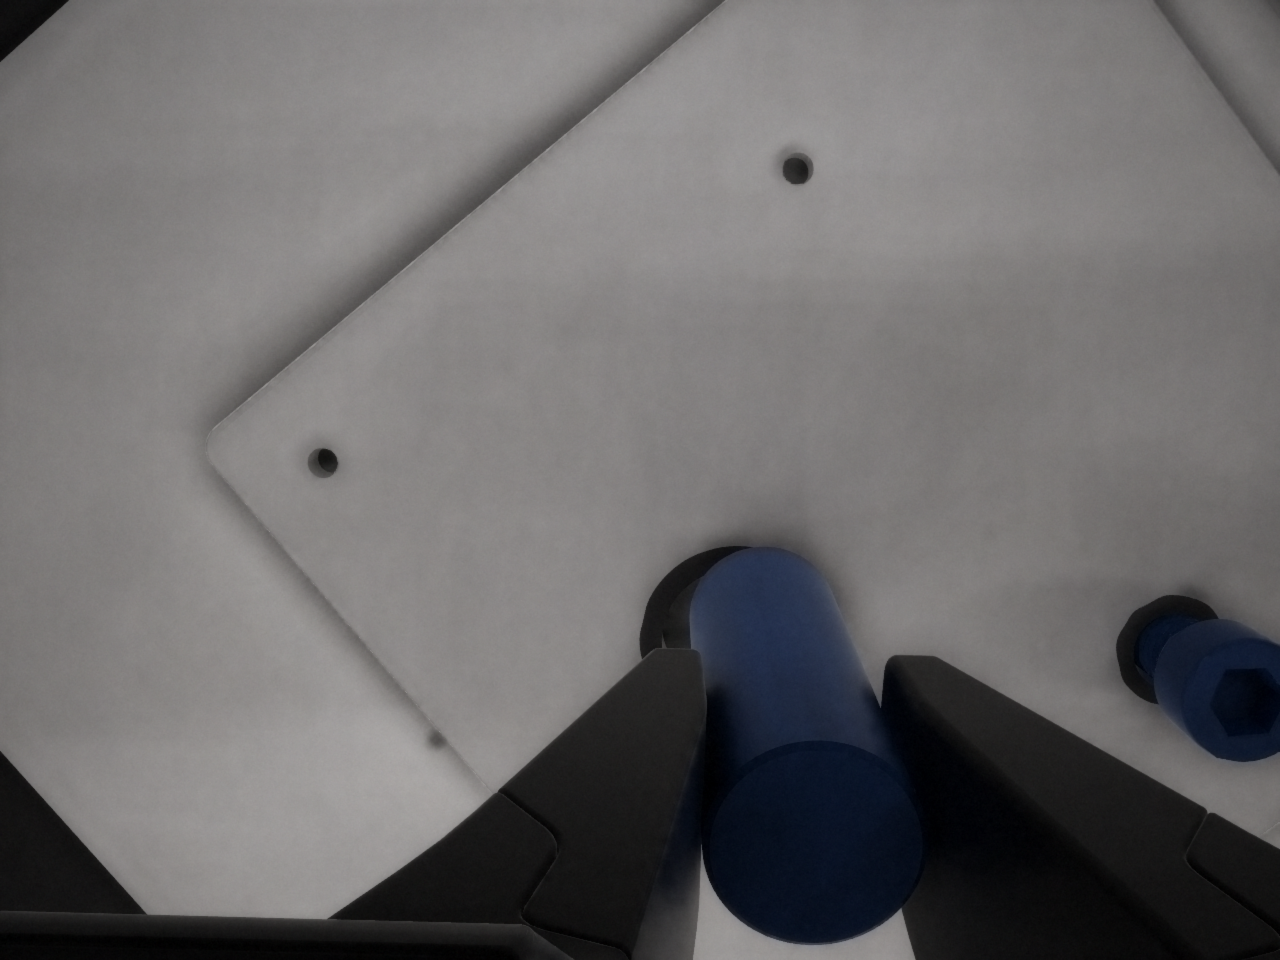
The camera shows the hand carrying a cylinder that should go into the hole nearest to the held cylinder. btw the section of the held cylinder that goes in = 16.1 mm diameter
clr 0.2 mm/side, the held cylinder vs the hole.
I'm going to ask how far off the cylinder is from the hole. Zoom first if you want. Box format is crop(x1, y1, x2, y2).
crop(500, 330, 1110, 940)
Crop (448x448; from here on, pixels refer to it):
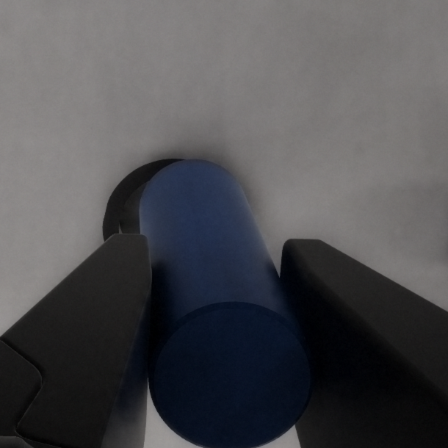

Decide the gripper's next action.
Tilt the cylinder's rear end 4.6 degrees toward the camera, pivoting on its leading end. Shift the cylinder 3.6 mm left and 3.1 mm away from the camera. Then guide it straight in.
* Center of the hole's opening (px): (172, 228)
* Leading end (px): (192, 209)
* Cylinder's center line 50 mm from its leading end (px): (235, 378)
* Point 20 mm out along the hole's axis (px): (181, 268)
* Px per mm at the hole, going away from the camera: 6.3
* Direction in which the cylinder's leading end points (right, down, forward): [0.01, -0.22, 0.98]
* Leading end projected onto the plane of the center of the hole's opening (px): (190, 203)
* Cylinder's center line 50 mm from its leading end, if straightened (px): (233, 338)
